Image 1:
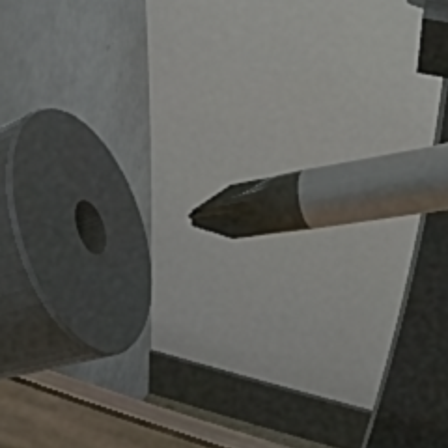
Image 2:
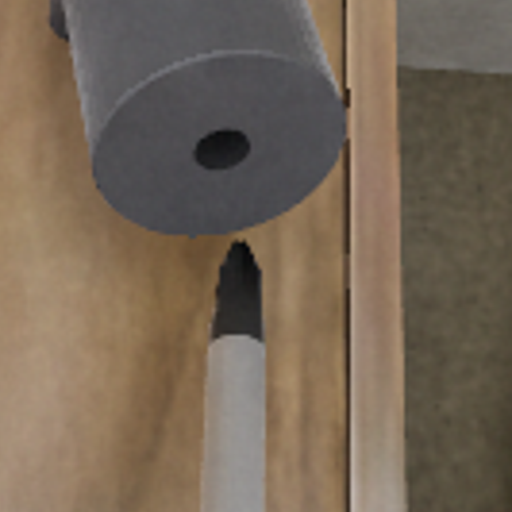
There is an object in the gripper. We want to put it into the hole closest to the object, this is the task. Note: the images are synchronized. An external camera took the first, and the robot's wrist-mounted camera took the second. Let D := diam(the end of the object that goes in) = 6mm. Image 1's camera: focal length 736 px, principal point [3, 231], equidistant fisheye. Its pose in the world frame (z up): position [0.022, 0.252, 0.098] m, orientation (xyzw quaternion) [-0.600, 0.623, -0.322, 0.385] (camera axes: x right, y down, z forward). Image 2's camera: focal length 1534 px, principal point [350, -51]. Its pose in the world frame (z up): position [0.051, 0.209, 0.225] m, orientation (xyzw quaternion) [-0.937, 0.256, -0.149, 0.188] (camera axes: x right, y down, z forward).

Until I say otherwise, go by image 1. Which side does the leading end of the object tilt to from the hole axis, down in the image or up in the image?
up
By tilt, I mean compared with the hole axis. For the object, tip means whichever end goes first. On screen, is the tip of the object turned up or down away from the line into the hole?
up
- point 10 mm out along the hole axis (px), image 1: [167, 201]
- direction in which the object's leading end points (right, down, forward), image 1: [-0.70, 0.12, 0.70]
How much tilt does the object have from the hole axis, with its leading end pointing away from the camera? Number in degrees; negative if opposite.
+10
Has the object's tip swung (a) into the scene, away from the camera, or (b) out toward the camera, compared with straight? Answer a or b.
a
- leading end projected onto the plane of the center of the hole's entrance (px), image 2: [219, 166]
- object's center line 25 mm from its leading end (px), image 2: [233, 447]
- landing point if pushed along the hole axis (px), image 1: [100, 247]
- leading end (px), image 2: [239, 243]
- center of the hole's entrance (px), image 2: [222, 150]
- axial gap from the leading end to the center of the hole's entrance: 11.9 mm
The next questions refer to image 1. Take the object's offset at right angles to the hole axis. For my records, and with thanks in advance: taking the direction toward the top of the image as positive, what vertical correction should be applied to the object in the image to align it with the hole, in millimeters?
+2.5 mm
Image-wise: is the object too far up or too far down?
Too far down
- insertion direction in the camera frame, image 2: [-0.25, -0.61, 0.75]
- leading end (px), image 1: [192, 218]
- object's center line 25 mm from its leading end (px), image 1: [413, 182]
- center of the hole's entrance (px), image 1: [90, 227]
